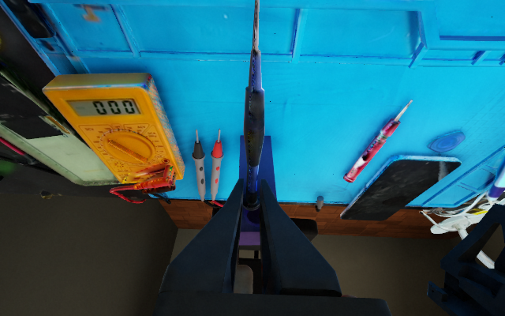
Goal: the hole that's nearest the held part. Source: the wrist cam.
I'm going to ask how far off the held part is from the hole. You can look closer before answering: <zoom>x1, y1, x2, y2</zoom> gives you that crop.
<zoom>200, 130, 310, 240</zoom>
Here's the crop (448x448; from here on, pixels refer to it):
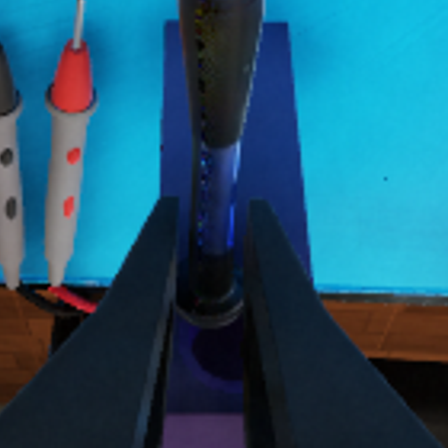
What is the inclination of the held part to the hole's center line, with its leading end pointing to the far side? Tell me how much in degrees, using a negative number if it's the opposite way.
-11
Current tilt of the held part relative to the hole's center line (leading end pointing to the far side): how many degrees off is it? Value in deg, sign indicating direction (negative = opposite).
-11
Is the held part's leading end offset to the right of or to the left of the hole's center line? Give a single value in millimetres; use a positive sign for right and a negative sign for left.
-5.0
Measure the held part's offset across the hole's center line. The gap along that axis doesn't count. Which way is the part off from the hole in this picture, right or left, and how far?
Left, 5.0 mm
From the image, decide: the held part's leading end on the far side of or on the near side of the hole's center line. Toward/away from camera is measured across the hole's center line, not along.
far side
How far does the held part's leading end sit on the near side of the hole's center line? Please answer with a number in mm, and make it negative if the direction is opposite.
-1.5
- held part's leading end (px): (208, 297)
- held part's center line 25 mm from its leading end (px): (212, 197)
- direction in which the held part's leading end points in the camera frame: [-0.03, 0.76, 0.65]
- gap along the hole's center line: 11.4 mm
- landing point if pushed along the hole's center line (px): (207, 325)
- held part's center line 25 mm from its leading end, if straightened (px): (211, 222)
